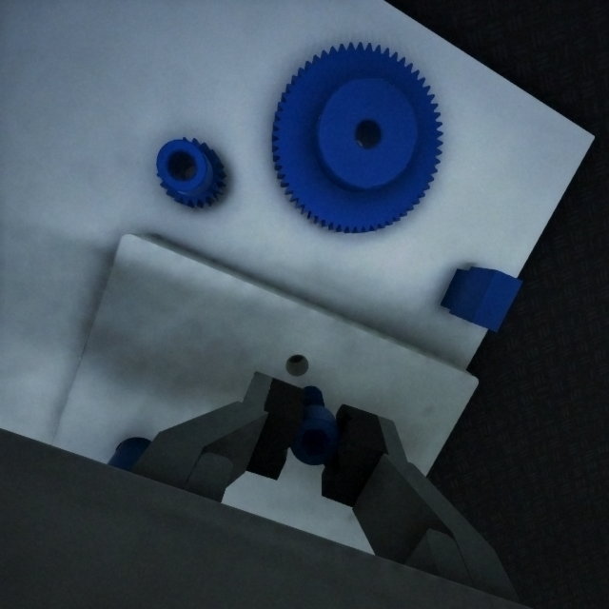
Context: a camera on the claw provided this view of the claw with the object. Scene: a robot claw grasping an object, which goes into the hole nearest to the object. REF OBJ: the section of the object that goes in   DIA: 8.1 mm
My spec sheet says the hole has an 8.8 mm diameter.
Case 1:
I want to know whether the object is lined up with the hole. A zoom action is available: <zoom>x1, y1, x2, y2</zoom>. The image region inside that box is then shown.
<zoom>210, 300, 370, 460</zoom>
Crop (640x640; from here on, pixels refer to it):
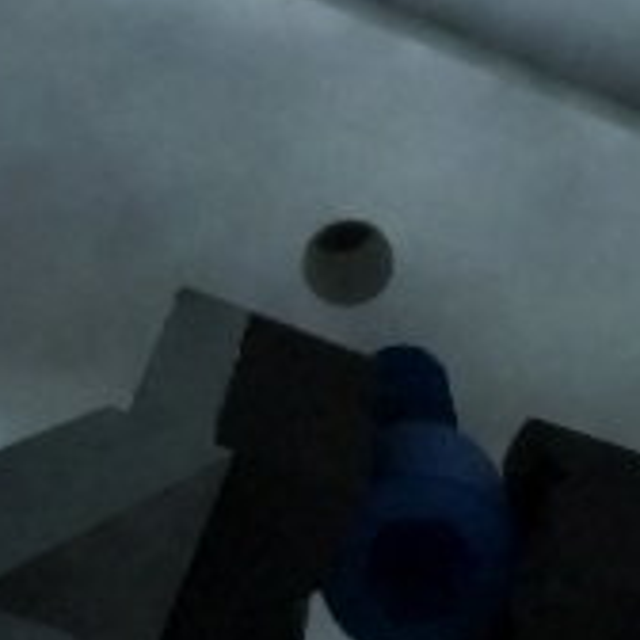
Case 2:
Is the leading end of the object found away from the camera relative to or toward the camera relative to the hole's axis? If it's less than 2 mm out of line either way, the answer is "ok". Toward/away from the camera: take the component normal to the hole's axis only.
Away
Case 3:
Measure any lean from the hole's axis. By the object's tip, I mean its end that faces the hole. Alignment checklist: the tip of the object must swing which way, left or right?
left
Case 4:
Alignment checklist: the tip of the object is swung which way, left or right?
right
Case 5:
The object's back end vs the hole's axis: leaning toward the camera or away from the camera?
Toward
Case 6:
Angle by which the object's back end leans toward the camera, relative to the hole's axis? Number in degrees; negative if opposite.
7
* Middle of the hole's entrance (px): (348, 264)
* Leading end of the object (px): (400, 388)
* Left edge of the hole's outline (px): (304, 274)
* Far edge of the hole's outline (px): (358, 305)
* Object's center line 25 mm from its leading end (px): (417, 547)
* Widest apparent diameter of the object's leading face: 98 px
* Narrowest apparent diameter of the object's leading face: 92 px
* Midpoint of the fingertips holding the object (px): (416, 449)
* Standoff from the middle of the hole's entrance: 19 mm
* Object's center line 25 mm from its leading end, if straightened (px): (448, 581)
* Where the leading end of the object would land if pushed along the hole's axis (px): (376, 292)
